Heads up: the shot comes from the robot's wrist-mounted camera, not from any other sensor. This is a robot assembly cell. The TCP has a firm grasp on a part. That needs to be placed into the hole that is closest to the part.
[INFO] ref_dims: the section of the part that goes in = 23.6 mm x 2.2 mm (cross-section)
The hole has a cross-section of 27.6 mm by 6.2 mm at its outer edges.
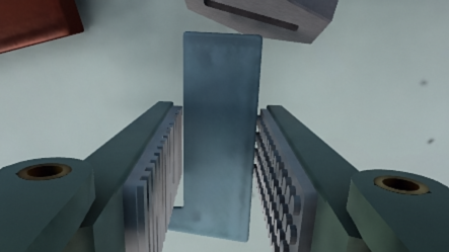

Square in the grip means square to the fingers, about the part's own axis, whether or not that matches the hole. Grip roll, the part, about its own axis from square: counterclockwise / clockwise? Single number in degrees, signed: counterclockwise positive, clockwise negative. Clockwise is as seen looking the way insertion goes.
12
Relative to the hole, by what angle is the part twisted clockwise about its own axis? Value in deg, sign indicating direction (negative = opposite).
-8
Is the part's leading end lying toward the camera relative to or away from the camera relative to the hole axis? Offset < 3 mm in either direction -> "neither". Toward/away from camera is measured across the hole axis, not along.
neither
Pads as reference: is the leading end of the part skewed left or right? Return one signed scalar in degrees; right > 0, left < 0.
2
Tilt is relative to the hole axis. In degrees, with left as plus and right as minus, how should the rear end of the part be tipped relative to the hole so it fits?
+12°
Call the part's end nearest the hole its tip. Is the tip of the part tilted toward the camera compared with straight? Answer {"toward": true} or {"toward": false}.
{"toward": true}
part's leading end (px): (222, 32)
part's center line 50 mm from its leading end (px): (210, 195)
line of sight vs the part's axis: 90°
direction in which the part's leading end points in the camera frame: [0.07, -0.93, -0.36]
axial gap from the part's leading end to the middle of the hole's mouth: 0.66 cm
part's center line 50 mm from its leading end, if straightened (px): (175, 199)
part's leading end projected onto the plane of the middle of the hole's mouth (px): (229, 8)
